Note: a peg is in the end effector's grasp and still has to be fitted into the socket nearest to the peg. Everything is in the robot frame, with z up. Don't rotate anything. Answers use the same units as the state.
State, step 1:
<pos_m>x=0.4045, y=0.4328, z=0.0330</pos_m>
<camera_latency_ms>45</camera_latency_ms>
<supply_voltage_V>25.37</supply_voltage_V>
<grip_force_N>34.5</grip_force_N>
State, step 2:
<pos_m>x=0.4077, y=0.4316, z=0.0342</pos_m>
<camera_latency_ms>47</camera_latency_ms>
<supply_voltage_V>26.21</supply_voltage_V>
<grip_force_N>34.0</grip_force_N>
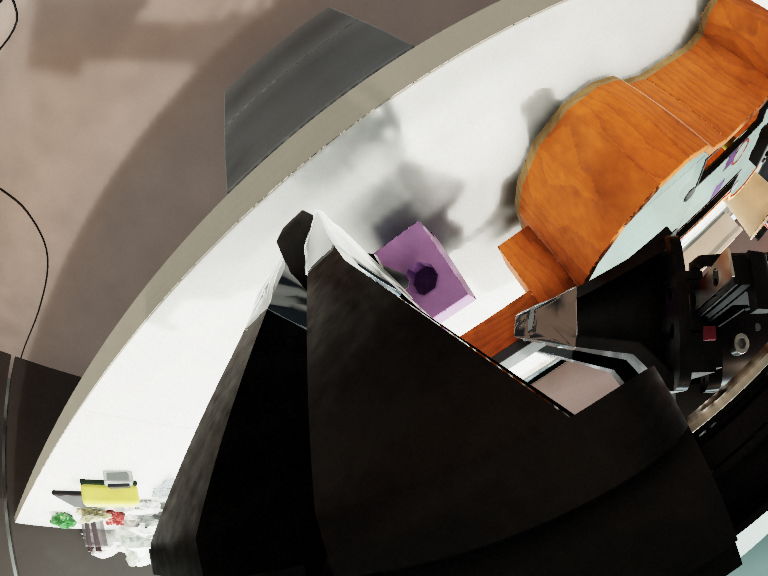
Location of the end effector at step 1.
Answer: x=0.4045, y=0.4328, z=0.0330
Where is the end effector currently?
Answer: x=0.4077, y=0.4316, z=0.0342
